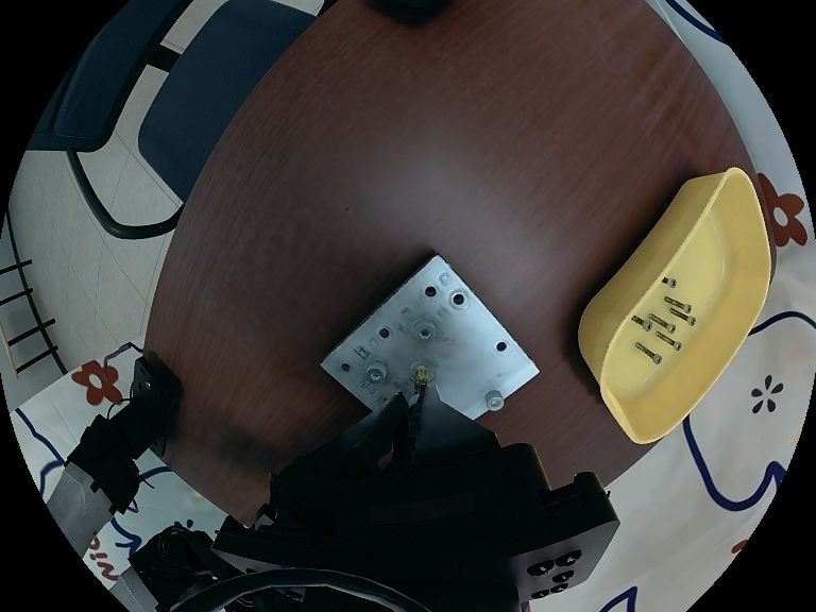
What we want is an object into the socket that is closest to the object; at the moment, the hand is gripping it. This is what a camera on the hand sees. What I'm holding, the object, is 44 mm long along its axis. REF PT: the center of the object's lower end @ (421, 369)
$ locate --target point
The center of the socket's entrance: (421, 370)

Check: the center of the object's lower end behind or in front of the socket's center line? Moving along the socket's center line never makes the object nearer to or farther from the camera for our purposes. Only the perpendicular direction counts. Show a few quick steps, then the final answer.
Leading end at (421, 369), socket at (421, 370)
Gap along the axis ≈ 9.4 mm
Pushed straight in, it lands at (421, 362)
Its miss has a component of 7.8 px toward the viewer
Scale that way ≈ 1.29 px/mm
Offset = 7.8 / 1.29 = 6.0 mm
Final answer: In front

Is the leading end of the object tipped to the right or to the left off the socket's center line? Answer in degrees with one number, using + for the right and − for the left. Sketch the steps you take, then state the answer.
Leading end at (421, 369)
20 mm back along its center line: (421, 387)
If it were straight, that would be at (420, 387)
The difference has a component of 0.4 px to the right
At about 1.75 px/mm, that's 0.4 / 1.75 = 0.2 mm
Its rear end leans asin(0.2 / 20) = 1° that way, so its leading end points to the left
Final answer: -1

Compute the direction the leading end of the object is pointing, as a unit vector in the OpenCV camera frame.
[0.05, -0.30, 0.95]
